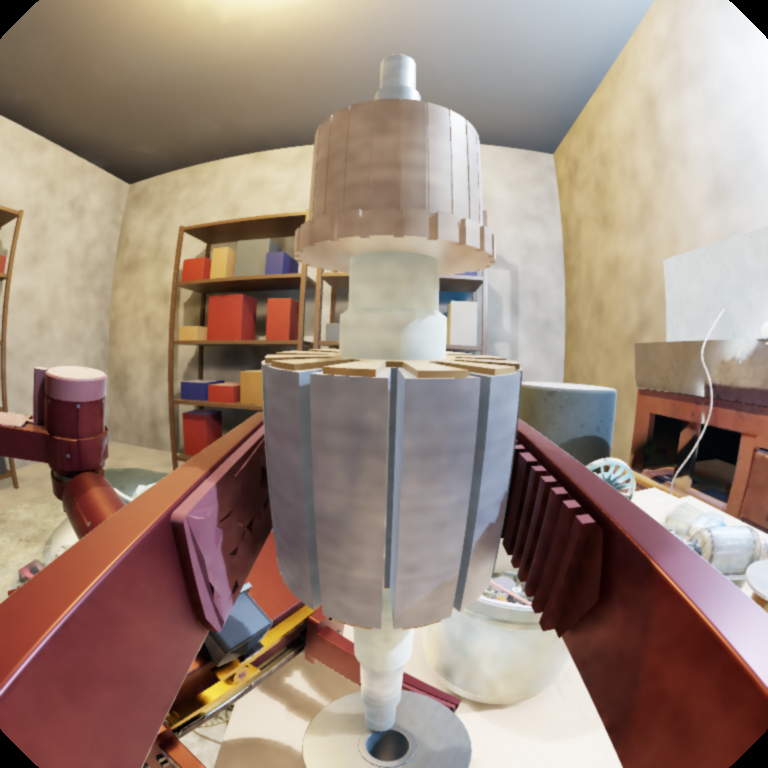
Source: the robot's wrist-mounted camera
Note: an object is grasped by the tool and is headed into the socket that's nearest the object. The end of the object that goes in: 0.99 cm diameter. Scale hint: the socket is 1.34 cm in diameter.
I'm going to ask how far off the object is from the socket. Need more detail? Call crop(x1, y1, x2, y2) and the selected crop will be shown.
crop(310, 618, 460, 768)
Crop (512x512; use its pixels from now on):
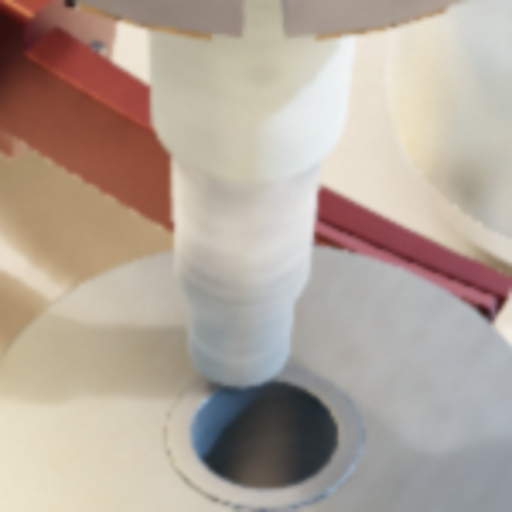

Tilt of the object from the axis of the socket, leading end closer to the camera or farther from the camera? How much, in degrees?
4.8° farther

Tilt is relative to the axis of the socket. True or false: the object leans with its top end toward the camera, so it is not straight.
True

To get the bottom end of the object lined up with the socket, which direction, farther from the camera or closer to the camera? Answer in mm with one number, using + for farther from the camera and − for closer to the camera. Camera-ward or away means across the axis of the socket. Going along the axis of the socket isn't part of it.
-10

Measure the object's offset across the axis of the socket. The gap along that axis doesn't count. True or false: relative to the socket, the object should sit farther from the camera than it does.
False
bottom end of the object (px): (238, 352)
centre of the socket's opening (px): (264, 433)
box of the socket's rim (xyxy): [192, 380, 337, 488]
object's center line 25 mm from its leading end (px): (243, 236)
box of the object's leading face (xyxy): [188, 314, 288, 390]
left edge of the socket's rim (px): (192, 428)
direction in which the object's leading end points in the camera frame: [-0.02, 0.99, 0.15]
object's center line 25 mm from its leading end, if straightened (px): (246, 219)
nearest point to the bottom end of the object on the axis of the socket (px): (265, 427)
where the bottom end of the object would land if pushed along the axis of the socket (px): (238, 358)
